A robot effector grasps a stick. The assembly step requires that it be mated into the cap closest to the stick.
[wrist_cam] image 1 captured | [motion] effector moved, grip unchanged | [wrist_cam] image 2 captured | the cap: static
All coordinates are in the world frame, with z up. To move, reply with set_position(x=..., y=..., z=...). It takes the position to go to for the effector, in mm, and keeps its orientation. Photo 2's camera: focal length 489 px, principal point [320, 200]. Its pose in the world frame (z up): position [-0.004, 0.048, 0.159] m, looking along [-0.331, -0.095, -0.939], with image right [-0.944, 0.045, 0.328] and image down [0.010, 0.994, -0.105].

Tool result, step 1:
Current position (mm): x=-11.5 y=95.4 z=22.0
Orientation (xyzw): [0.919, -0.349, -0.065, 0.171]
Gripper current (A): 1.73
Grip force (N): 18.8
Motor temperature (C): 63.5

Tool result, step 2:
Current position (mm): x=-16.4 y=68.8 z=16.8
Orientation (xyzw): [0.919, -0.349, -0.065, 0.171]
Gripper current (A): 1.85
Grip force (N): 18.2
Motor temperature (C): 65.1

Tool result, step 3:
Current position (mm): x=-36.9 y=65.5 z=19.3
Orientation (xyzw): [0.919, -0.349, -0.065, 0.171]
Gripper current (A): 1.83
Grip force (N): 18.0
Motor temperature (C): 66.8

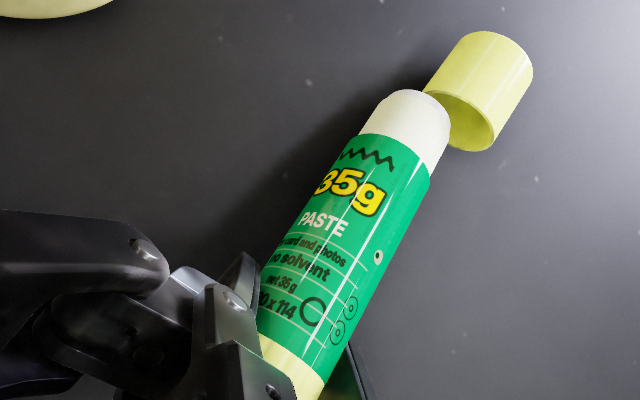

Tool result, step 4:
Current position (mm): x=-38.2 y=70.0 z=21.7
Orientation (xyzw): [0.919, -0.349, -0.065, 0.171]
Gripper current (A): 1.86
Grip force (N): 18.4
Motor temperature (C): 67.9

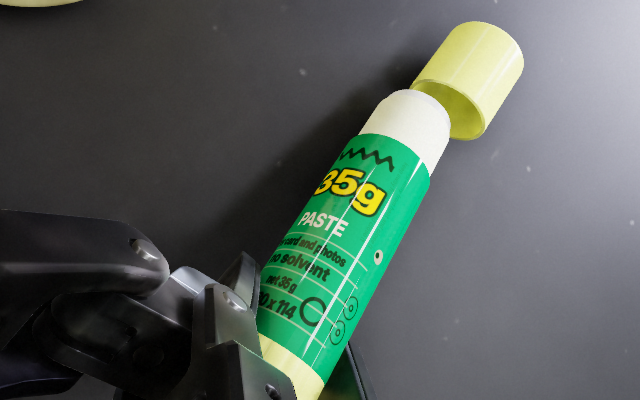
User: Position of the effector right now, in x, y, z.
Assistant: x=-38.2 y=70.0 z=21.7
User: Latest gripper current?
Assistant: 1.86 A
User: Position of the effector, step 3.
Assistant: x=-36.9 y=65.5 z=19.3
